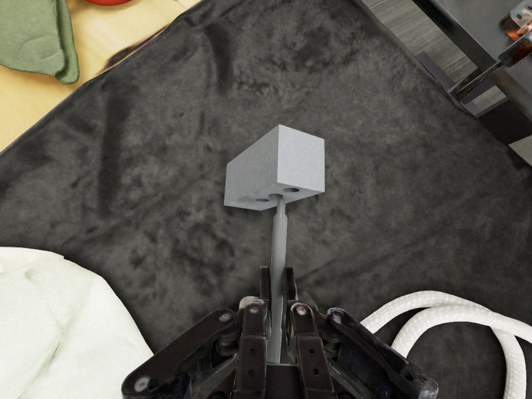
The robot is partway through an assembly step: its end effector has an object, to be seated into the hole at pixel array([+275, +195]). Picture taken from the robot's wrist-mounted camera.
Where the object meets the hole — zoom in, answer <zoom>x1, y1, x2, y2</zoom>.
<zoom>240, 170, 340, 270</zoom>
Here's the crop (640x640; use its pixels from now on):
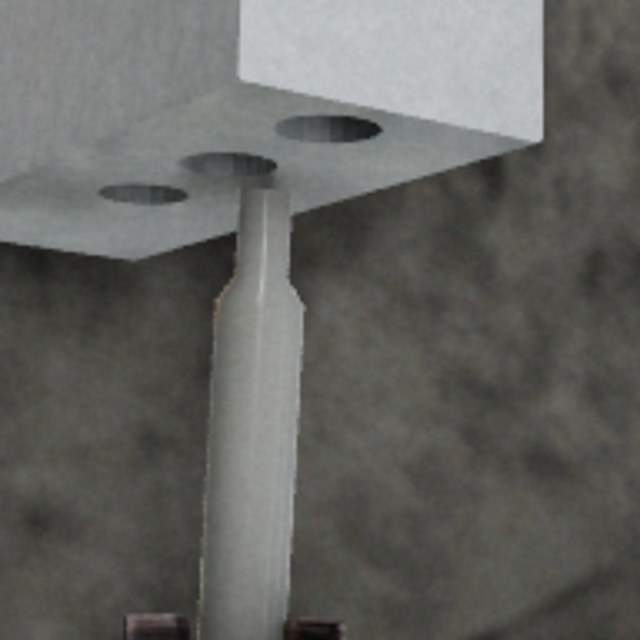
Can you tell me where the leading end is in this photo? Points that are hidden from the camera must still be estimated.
x=266, y=188
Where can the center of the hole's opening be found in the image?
x=227, y=164
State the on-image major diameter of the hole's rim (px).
100
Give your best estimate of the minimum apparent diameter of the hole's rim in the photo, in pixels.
24
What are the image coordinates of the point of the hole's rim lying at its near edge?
x=227, y=152
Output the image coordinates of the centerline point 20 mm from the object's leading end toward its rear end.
x=256, y=364
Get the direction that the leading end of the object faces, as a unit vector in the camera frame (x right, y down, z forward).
[0.06, -1.00, -0.01]
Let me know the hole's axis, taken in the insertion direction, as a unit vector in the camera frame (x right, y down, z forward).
[0.04, -0.97, 0.23]
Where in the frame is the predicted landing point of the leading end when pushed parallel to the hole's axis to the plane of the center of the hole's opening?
x=266, y=177
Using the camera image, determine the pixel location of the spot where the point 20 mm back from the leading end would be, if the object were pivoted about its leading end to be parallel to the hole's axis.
x=260, y=363
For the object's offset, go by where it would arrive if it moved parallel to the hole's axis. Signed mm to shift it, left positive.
4 mm
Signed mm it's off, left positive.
-4 mm
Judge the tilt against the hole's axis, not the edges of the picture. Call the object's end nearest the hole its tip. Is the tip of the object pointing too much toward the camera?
Yes
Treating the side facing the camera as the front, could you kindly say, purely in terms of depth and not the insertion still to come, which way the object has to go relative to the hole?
Toward the front
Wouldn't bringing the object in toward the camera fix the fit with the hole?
Yes
